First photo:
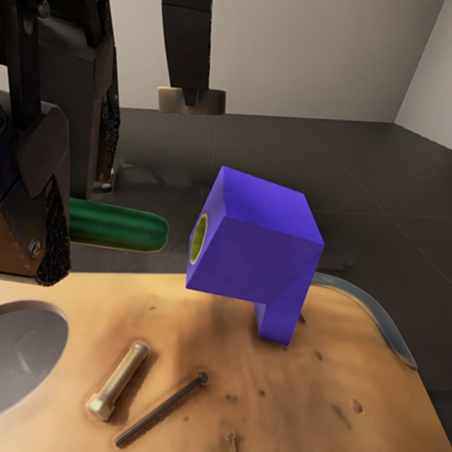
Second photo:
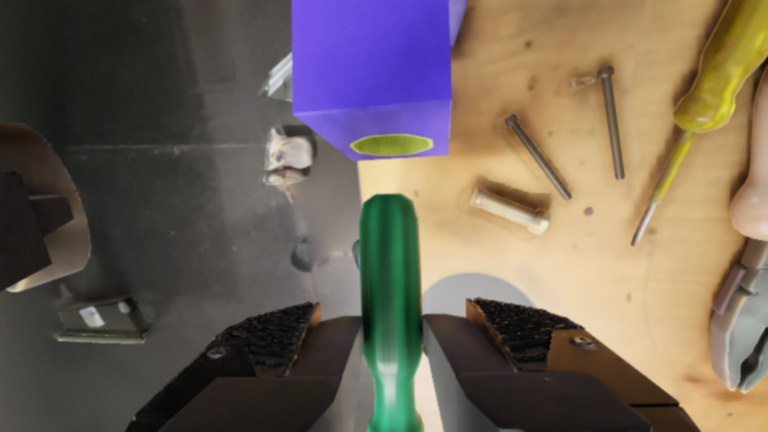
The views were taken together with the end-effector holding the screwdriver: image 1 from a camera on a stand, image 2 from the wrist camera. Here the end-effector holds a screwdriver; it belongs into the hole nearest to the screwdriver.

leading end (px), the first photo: [167, 235]
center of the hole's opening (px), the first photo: [198, 238]
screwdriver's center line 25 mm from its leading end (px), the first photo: [122, 228]
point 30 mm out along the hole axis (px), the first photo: [144, 224]
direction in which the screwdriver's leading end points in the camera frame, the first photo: [0.97, 0.17, 0.19]
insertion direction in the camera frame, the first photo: [0.92, 0.26, 0.29]
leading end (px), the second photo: [388, 193]
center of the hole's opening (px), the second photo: [391, 146]
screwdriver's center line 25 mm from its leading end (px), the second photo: [390, 258]
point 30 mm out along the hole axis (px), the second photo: [393, 229]
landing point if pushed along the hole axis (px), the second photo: [387, 151]
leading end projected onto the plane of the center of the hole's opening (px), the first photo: [194, 242]

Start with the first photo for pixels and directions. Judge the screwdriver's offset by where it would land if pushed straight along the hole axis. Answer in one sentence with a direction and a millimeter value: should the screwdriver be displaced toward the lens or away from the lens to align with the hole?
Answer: It should be displaced 7.0 mm toward the lens.

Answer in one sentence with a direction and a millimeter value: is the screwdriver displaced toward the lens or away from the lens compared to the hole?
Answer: It is displaced 7.0 mm away from the lens.

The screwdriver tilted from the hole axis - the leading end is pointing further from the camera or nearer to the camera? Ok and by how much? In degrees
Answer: 6 deg nearer

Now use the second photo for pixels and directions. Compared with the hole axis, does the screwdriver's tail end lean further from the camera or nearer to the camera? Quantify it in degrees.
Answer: 8 deg further
